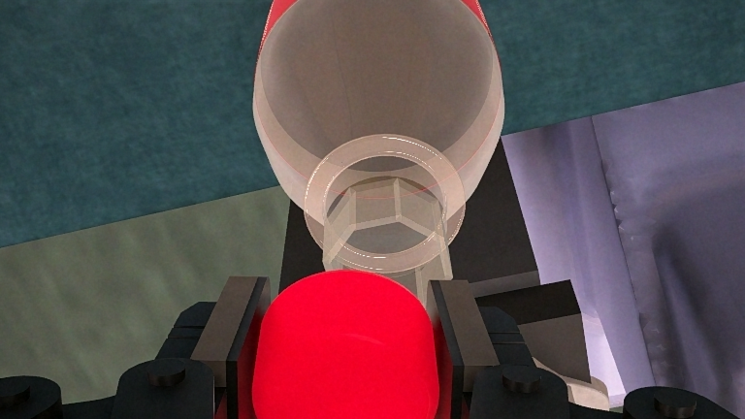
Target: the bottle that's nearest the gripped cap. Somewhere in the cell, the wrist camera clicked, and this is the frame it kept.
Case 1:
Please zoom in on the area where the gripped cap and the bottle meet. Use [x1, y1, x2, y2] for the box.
[210, 109, 520, 419]
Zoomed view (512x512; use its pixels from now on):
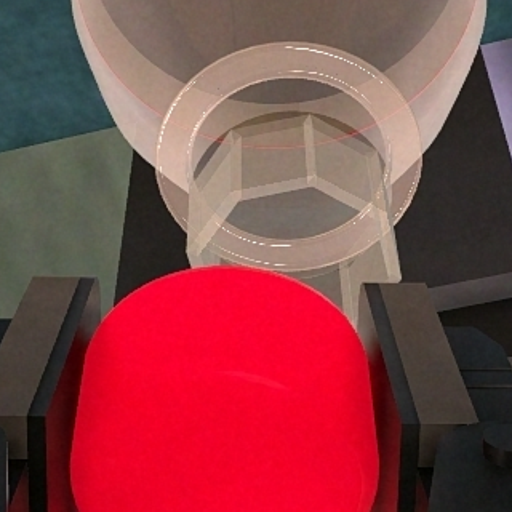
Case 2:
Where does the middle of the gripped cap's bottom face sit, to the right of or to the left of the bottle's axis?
Left
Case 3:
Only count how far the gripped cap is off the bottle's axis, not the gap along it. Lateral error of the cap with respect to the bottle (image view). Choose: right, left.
Left
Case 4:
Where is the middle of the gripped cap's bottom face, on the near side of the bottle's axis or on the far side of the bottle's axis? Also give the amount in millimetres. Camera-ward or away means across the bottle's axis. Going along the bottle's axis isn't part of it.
Far side, 2.8 mm
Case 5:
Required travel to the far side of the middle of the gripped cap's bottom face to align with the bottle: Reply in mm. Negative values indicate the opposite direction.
-2.8
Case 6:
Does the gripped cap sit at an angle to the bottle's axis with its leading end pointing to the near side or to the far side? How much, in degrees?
Near side, 1 degree
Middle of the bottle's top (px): (294, 265)
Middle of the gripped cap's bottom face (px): (226, 371)
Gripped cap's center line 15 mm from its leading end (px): (224, 476)
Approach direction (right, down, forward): [-0.01, -0.54, 0.84]
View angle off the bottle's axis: 36 degrees
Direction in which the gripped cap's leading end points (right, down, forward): [-0.01, -0.55, 0.84]
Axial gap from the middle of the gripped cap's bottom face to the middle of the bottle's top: 14.6 mm
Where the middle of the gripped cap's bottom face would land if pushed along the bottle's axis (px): (228, 286)
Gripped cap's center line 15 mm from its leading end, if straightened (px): (224, 475)
